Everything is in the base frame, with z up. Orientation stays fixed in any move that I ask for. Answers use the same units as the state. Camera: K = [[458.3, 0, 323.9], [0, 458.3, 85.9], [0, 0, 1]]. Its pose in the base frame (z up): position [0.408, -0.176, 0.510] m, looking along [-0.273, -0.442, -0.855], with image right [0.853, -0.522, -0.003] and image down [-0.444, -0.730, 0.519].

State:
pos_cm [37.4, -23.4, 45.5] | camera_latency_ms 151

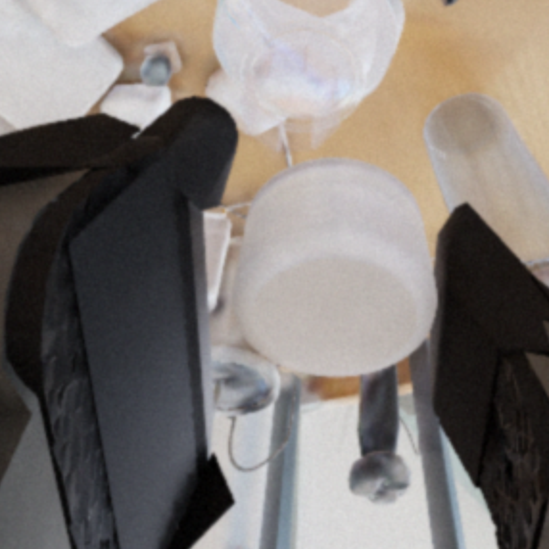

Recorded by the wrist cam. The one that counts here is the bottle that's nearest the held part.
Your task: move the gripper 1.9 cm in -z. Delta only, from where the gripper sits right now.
[0.0, 0.0, -1.9]
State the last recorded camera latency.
151 ms
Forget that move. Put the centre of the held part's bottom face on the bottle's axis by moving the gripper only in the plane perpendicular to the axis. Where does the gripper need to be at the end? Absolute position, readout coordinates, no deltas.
[36.6, -22.9, 45.5]
